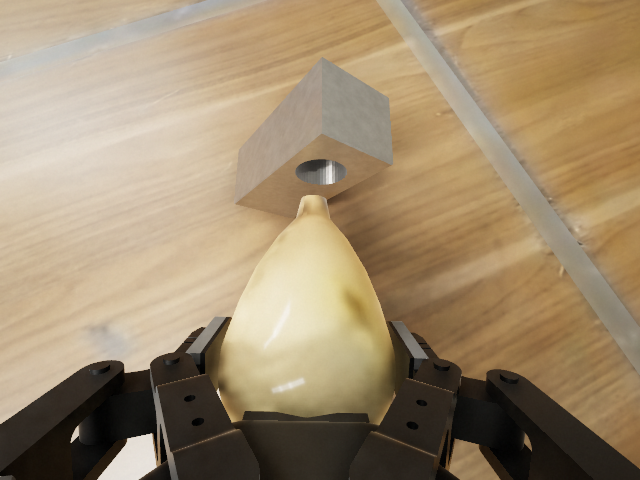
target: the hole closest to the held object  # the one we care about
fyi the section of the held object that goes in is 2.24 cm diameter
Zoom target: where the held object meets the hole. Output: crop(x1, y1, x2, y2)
crop(190, 110, 470, 390)
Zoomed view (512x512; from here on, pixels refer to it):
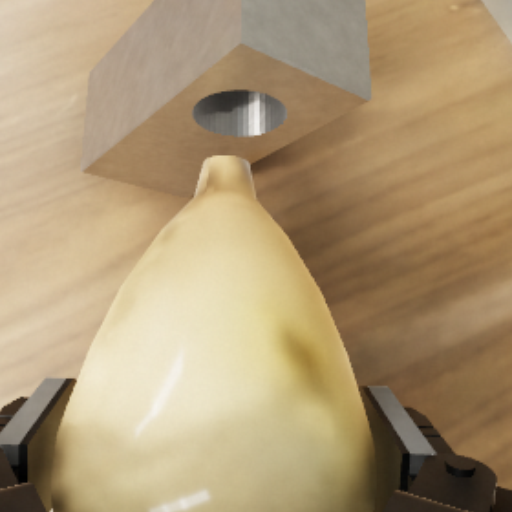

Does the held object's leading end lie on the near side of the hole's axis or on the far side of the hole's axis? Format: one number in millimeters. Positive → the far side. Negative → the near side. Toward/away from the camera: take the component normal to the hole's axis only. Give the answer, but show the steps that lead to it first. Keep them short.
Leading end at (226, 161), hole at (239, 115)
Gap along the axis ≈ 8.3 mm
Pushed straight in, it lands at (227, 132)
Its miss has a component of 17.4 px to the far side
Scale that way ≈ 1.86 px/mm
Offset = 17.4 / 1.86 = 9.4 mm
So: 9.4

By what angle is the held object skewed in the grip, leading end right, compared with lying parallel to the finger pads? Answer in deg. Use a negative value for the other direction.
0

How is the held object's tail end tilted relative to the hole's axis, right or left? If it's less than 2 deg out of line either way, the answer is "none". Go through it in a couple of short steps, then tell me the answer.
Leading end at (226, 161)
50 mm back along its center line: (219, 358)
If it were straight, that would be at (223, 358)
The difference has a component of 4.6 px left
At about 4.28 px/mm, that's 4.6 / 4.28 = 1.1 mm
Its tail end leans asin(1.1 / 50) = 1° that way, so its leading end points right
So: none
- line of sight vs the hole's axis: 61 deg
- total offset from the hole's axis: 9.9 mm
